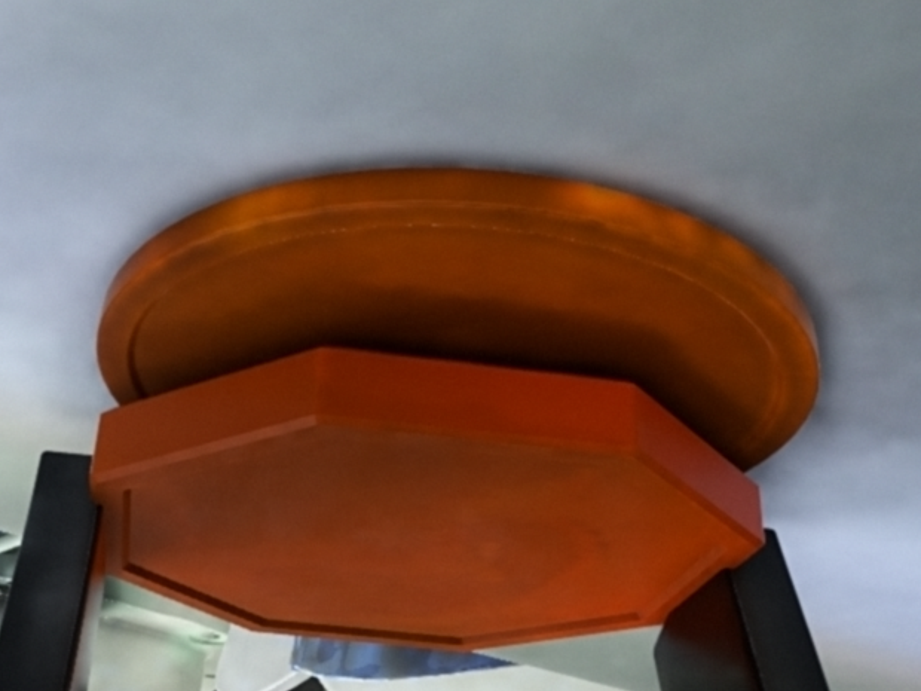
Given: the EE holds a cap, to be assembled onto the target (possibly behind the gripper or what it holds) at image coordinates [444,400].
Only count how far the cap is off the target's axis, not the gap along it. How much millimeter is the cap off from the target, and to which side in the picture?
3 mm to the left
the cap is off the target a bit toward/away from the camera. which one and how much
away, 17 mm
